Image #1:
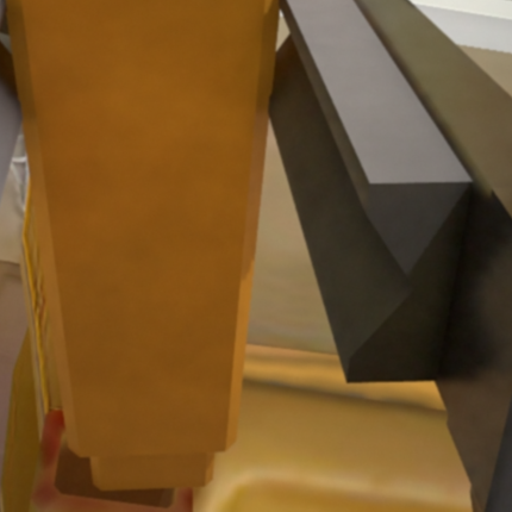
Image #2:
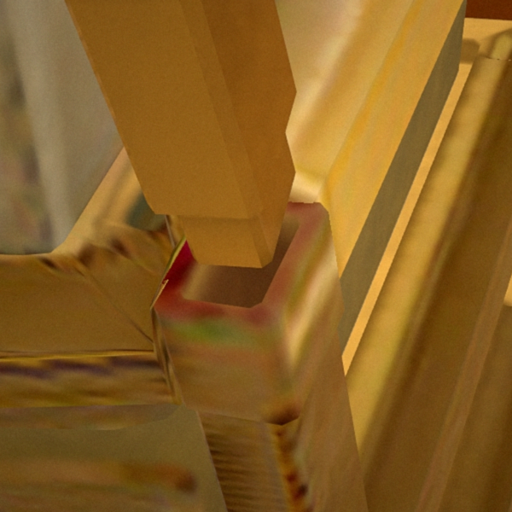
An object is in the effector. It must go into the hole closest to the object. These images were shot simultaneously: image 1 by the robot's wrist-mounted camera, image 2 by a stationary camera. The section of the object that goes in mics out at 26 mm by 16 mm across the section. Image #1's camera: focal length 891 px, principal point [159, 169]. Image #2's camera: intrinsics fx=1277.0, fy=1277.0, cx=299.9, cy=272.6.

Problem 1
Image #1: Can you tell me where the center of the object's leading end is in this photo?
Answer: [152, 454]
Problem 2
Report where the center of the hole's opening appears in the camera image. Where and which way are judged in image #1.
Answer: [118, 465]
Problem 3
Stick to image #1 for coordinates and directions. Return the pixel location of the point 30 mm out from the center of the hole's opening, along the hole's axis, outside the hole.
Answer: [137, 390]
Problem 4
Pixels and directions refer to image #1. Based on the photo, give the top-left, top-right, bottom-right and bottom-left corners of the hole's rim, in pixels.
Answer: [63, 423], [179, 440], [175, 510], [52, 493]
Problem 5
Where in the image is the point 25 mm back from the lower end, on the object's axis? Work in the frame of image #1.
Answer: [150, 391]
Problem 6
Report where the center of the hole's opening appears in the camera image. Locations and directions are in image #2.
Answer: [241, 256]
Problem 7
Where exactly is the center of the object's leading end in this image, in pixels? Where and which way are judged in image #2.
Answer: [245, 213]
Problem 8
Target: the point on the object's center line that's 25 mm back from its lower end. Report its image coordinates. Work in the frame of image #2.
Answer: [217, 126]
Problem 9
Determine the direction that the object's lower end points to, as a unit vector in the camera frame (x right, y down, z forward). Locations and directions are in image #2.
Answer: [0.17, 0.60, 0.78]
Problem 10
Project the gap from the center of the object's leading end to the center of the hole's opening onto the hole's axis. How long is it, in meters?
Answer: 0.0050 m
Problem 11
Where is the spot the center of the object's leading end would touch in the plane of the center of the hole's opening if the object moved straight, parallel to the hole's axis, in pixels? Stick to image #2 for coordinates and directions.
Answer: [249, 232]
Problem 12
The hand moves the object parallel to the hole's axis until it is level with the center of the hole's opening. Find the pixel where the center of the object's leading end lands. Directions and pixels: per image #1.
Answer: [148, 466]
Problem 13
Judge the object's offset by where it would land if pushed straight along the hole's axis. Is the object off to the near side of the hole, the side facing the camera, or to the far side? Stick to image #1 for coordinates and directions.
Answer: far
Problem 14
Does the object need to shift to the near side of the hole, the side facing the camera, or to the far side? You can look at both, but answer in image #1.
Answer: near
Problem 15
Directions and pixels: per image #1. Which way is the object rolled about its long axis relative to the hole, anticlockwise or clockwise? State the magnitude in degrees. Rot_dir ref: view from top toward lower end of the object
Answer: 6° anticlockwise
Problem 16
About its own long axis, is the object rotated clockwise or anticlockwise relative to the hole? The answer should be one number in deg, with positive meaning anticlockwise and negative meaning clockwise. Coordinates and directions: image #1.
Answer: 6
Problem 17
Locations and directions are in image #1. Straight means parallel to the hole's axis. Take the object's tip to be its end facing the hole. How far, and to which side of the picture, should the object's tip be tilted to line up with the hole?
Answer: 9° to the left
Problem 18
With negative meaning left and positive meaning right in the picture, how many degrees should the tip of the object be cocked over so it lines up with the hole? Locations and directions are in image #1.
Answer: -9°
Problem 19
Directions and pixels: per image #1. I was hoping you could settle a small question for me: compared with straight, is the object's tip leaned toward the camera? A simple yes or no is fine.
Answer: No
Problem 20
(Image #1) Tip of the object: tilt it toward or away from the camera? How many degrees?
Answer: Toward, 3°
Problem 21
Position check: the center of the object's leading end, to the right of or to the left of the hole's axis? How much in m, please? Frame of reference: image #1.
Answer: 0.0066 m right
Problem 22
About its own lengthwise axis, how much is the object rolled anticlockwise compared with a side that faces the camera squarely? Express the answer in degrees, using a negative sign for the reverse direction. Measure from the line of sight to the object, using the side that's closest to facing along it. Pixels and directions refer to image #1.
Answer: 1
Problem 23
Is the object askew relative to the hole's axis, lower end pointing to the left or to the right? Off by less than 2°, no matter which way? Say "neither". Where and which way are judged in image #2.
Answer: Right
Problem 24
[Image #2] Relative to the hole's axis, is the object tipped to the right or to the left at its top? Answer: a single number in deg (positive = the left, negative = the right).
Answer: 4
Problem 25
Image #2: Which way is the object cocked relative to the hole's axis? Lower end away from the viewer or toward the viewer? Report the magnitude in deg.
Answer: 9° away
